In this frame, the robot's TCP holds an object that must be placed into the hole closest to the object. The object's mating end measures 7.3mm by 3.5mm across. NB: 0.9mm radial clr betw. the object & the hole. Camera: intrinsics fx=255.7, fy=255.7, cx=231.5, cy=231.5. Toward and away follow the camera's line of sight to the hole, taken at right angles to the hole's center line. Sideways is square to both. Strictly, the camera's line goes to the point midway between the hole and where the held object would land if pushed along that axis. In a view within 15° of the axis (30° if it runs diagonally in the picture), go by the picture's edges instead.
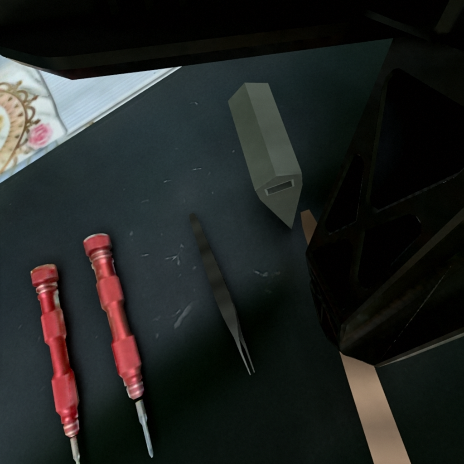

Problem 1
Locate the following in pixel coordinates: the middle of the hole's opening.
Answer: (279, 187)
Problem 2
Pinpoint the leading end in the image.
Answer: (305, 211)
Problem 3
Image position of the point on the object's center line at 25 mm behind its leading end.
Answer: (328, 277)
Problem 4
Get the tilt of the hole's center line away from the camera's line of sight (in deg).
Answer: 65.9
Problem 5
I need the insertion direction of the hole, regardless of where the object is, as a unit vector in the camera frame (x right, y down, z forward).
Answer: [-0.24, -0.92, 0.31]
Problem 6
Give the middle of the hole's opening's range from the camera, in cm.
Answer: 9.5 cm
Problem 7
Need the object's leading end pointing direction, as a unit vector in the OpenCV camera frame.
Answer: [-0.23, -0.93, 0.30]
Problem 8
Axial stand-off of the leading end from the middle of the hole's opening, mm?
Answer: 9 mm
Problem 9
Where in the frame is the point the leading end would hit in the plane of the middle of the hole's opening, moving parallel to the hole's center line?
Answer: (297, 190)
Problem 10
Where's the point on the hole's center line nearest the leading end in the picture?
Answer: (287, 210)
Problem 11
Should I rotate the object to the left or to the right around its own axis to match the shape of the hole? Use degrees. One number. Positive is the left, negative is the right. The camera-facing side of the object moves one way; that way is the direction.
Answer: -6.9
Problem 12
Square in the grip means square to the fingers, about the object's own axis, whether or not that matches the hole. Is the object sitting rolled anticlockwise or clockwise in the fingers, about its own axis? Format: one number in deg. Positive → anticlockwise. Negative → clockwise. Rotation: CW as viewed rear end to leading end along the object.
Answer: +27.6
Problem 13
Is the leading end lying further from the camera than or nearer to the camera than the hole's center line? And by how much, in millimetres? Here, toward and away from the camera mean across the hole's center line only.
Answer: 8 mm further
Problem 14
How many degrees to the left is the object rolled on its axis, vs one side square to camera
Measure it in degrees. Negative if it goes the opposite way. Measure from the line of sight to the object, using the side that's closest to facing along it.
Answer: +2.4
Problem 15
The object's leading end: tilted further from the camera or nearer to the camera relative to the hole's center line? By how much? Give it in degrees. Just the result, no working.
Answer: 0.4 deg nearer
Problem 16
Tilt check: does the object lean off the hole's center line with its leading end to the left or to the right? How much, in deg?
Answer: 0.6 deg right
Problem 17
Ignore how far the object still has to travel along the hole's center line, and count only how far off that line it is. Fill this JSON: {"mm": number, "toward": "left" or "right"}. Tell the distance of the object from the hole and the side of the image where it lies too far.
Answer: {"mm": 6, "toward": "right"}
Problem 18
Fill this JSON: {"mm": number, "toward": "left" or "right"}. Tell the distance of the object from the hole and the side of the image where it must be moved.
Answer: {"mm": 6, "toward": "left"}
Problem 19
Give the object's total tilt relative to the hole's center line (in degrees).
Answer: 0.7
